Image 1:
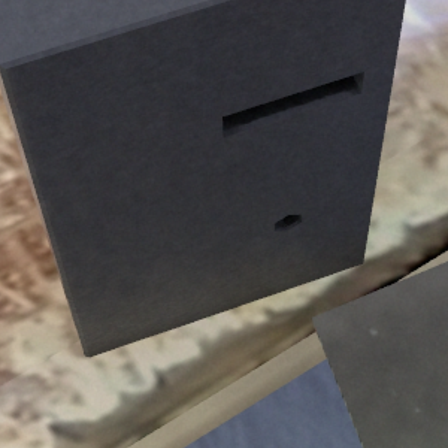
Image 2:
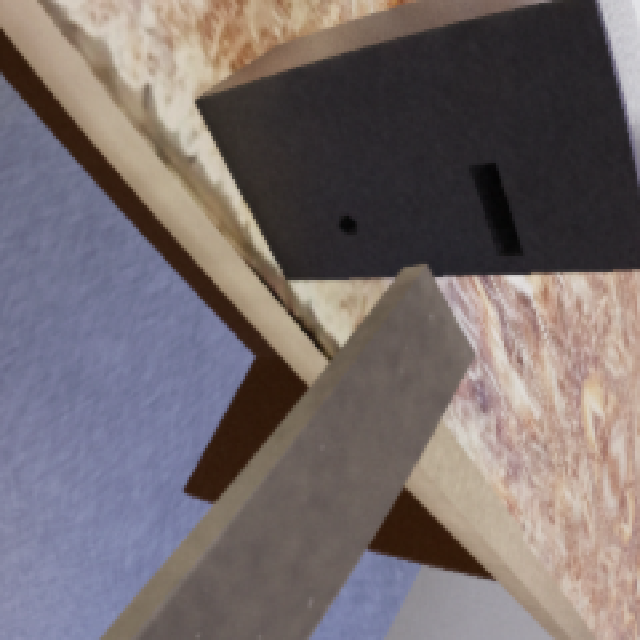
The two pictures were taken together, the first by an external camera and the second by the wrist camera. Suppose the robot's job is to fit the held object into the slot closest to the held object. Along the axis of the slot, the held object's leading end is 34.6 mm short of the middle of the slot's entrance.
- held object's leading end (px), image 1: (381, 294)
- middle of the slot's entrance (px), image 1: (293, 104)
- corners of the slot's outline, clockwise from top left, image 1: (222, 116), (364, 71), (361, 93), (223, 137)
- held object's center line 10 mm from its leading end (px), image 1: (410, 356)
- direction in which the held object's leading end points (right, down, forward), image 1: [-0.35, -0.81, 0.47]
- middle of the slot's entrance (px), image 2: (497, 211)
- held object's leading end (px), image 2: (440, 312)
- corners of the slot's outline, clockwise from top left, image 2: (468, 166), (495, 162), (523, 255), (498, 256)
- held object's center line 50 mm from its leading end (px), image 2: (290, 538)
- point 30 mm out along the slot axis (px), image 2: (450, 296)
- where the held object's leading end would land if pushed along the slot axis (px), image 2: (496, 211)
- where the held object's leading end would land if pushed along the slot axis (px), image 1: (293, 105)

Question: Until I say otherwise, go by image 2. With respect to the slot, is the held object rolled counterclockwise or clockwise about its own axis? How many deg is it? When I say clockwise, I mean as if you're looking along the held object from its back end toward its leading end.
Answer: counterclockwise, 8 degrees

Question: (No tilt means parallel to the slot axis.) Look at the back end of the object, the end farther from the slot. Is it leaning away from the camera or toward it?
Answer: Away

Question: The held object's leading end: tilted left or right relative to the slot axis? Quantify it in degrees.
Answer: right, 1 degree

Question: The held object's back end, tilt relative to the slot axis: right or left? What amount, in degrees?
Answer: left, 1 degree
